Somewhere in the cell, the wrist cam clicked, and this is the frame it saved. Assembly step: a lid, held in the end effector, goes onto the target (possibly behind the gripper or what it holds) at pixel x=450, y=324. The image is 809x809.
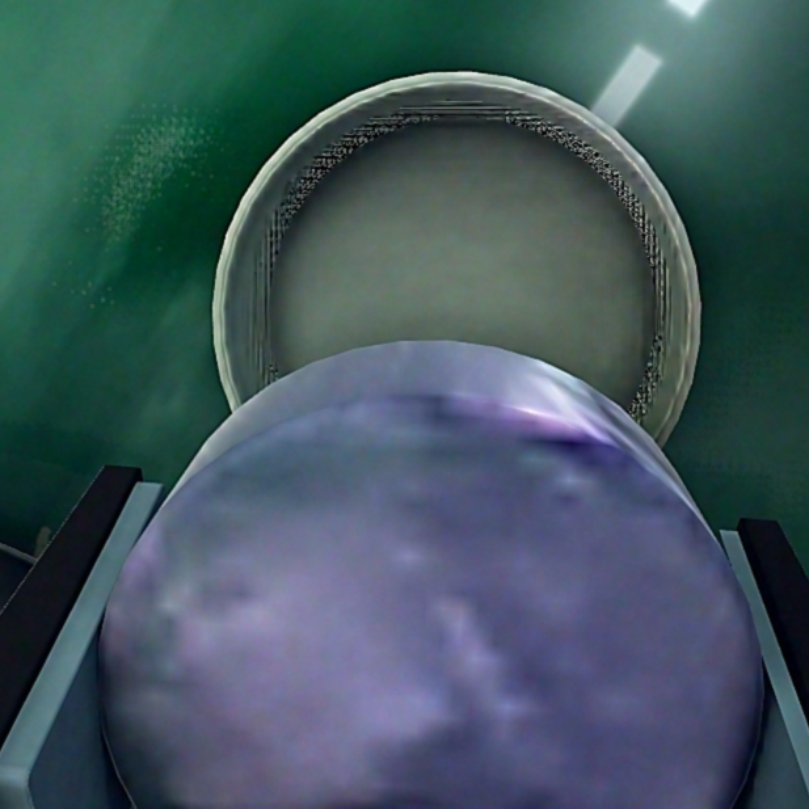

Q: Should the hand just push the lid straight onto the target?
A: Not yet. Tilt the lid's rear end 3.7° left and 10.0° toward the top of the picture, pivoting on its leading end. Shift the lid 1 mm right and 31 mm toward the top of the picture. Then push it straight on.
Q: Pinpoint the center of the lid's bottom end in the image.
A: (429, 606)
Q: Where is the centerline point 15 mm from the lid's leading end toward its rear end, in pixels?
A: (426, 687)
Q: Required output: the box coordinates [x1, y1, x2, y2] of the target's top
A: [212, 71, 700, 560]
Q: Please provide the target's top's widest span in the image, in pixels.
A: 493
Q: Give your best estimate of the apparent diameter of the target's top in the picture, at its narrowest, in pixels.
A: 484
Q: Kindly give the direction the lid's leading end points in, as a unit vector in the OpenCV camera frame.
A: [0.04, -0.31, 0.95]
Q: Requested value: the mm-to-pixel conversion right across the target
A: 8.4
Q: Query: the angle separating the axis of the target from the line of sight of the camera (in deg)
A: 5.4
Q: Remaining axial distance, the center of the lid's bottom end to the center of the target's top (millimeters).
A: Can't tell exactly when looking along the axis: about 7 to 19 mm. A look from the side would settle it.
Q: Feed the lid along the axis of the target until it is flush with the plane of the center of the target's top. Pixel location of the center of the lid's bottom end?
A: (436, 575)
